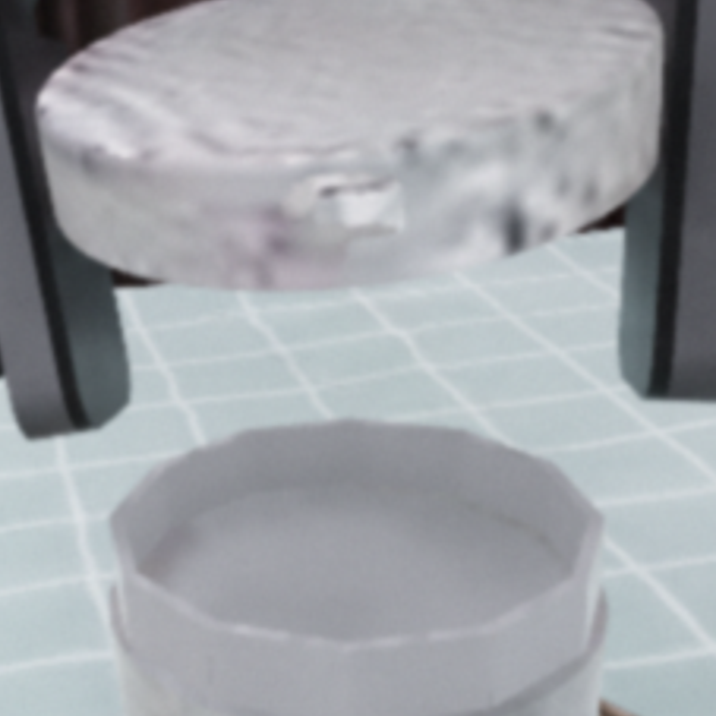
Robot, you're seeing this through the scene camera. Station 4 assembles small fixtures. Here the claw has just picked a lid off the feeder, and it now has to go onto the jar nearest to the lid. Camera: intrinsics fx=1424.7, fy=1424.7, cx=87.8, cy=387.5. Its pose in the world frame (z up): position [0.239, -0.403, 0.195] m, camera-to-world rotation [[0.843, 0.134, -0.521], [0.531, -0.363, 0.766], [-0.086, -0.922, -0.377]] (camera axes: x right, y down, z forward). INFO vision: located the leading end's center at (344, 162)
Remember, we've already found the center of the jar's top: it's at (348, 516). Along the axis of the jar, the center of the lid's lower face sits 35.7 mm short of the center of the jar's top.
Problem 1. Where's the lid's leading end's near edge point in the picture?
(350, 290)
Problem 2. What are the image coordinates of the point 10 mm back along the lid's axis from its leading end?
(334, 57)
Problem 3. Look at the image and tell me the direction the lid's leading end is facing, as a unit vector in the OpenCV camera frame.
[0.17, 0.87, 0.47]
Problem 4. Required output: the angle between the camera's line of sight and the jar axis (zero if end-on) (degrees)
62 degrees
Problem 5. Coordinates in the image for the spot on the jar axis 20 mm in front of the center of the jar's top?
(345, 330)
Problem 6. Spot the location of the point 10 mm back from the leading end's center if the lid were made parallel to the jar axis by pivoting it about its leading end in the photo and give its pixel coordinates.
(342, 53)
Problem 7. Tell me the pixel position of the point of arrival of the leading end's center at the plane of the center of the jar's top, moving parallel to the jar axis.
(351, 505)
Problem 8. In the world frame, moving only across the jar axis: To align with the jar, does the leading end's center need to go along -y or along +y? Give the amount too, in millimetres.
-y, 2.3 mm
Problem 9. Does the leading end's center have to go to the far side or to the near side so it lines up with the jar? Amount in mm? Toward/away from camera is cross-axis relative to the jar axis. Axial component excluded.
near side, 2.4 mm
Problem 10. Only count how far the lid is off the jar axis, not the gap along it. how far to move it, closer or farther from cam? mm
closer, 2.4 mm
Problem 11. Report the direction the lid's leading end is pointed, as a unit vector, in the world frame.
[0.02, 0.14, -0.99]
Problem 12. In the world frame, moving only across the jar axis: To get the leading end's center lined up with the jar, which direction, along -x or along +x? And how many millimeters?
+x, 0.7 mm
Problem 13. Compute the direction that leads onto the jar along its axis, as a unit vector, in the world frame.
[0.00, 0.00, -1.00]
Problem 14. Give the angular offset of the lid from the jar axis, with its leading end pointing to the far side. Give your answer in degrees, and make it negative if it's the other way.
7
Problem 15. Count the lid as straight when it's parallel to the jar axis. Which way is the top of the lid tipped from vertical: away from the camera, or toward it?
toward
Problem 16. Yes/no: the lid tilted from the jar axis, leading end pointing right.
yes
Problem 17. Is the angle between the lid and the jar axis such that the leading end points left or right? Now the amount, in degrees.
right, 4 degrees
